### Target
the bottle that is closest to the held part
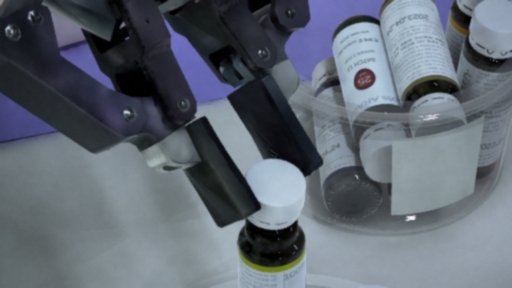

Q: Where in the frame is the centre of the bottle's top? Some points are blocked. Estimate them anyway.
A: (271, 220)
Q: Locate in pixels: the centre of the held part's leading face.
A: (270, 206)
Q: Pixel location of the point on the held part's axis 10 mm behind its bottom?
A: (274, 188)
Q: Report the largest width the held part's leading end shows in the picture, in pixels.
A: 60
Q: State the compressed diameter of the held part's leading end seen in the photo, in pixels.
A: 46
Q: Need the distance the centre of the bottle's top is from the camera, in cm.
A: 67.1 cm
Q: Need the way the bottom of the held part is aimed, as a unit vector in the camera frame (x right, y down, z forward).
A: [-0.11, 0.64, 0.76]
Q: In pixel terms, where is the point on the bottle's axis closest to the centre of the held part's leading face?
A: (271, 206)
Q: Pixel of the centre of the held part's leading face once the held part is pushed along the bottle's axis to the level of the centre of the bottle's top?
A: (270, 220)
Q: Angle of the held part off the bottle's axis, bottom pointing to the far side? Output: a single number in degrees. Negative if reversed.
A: 8
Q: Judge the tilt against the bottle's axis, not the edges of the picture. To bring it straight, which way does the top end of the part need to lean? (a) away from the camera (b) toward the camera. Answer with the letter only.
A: a
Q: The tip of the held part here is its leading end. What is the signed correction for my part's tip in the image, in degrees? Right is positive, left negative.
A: 7°
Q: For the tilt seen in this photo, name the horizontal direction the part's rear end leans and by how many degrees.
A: Right, 7°
